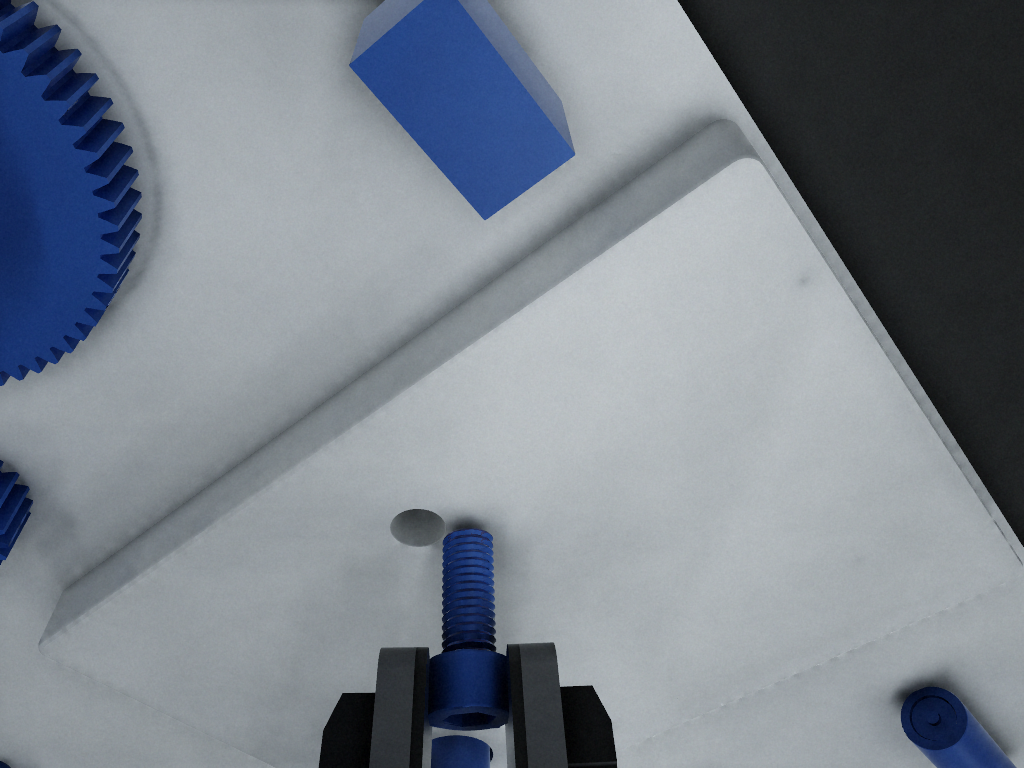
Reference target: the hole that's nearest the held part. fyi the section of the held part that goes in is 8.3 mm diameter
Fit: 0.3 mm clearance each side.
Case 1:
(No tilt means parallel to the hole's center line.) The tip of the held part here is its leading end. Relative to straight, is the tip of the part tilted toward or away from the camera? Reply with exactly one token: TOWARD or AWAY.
TOWARD
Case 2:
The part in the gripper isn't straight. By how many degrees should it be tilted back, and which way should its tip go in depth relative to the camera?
16°, tip away from the camera
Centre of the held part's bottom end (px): (467, 537)
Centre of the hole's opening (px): (418, 528)
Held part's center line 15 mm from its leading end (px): (467, 627)
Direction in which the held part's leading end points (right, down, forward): [-0.03, -0.80, 0.59]
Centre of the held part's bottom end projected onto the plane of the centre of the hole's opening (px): (467, 527)
